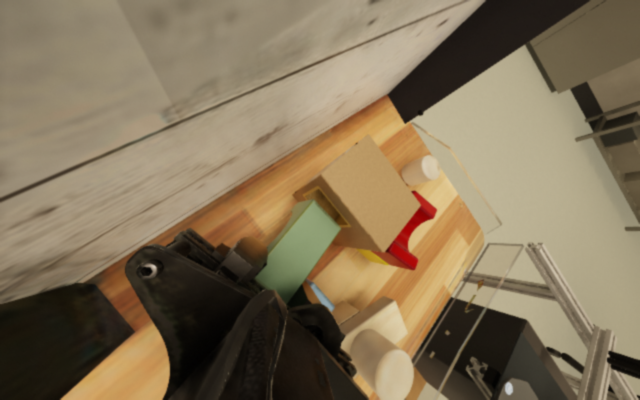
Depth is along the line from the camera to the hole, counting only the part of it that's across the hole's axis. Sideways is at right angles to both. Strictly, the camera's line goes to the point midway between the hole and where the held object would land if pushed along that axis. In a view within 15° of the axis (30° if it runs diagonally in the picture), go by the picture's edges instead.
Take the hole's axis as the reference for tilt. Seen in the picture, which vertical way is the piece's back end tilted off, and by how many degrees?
Down, 7°
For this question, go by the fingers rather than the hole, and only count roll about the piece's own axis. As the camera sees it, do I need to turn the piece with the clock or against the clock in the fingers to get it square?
against
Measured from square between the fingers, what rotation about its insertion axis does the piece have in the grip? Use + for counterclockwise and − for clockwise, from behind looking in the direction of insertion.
-6°
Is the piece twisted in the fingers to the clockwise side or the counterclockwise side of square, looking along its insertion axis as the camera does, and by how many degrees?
the clockwise side, 6 degrees
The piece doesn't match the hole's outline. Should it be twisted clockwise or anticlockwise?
anticlockwise
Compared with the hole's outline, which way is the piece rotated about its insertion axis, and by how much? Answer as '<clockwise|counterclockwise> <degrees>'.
clockwise 6
